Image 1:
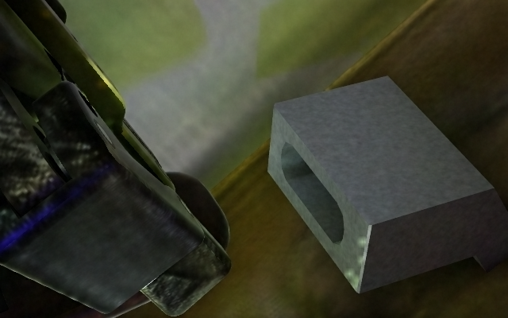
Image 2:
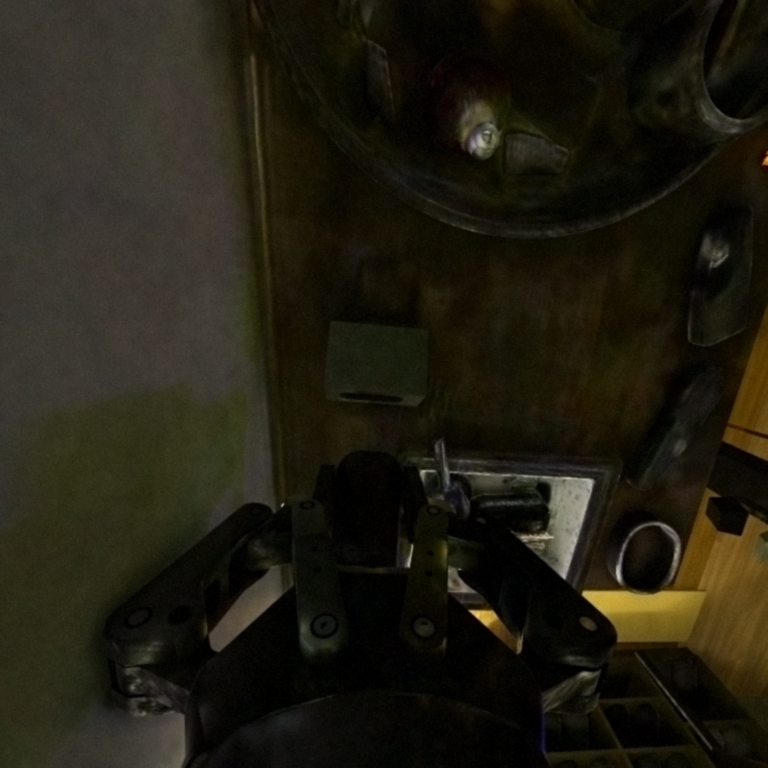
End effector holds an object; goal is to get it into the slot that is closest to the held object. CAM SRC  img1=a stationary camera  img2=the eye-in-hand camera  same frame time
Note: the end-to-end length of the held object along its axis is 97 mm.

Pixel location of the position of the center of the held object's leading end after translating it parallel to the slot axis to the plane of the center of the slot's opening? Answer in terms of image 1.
(316, 178)

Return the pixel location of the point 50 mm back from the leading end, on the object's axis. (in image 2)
(364, 545)

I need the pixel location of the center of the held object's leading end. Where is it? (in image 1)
(217, 205)

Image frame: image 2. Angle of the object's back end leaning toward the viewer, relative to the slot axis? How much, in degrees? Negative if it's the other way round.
-11.7

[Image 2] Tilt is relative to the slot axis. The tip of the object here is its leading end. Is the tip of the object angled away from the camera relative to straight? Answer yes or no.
no

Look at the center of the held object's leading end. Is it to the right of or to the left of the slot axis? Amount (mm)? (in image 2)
right, 2.0 mm

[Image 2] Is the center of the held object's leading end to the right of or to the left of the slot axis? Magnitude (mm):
right, 2.0 mm

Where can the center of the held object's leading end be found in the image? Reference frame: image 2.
(371, 450)

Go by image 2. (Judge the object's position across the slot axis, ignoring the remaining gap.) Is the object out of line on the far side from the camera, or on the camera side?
On the camera side, 6.6 mm.

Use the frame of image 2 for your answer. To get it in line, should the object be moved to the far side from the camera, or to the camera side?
To the far side from the camera, 6.6 mm.

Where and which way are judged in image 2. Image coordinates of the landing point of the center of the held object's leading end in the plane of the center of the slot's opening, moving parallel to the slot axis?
(374, 395)

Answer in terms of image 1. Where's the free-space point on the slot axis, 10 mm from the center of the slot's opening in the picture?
(280, 200)

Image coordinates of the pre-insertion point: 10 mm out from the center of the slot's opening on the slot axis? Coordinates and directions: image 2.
(369, 414)

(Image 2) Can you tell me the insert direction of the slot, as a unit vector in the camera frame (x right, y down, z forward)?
[0.05, -0.96, 0.29]

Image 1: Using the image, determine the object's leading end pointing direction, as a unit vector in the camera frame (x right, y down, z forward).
[0.89, -0.39, 0.24]

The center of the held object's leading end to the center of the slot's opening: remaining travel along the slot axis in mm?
31.2 mm

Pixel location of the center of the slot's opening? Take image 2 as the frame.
(371, 397)

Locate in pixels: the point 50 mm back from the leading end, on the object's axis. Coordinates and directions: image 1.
(48, 280)

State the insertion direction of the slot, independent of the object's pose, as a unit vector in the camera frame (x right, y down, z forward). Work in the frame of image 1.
[0.90, -0.24, 0.37]

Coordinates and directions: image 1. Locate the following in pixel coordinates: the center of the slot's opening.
(311, 192)
